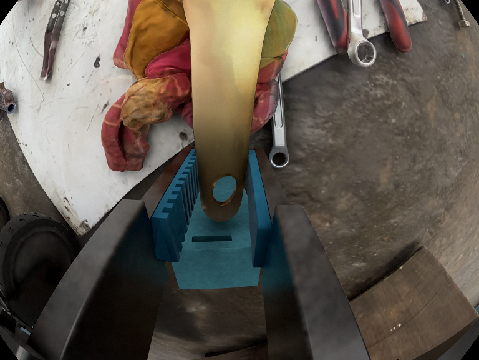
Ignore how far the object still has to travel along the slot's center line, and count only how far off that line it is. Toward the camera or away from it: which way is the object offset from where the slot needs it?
Away
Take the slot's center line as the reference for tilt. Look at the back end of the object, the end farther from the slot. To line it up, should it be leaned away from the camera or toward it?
Away
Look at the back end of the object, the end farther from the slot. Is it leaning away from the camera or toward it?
Toward it
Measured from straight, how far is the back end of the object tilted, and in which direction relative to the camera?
2°, toward the camera
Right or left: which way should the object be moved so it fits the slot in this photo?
left
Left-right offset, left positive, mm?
-5.0 mm
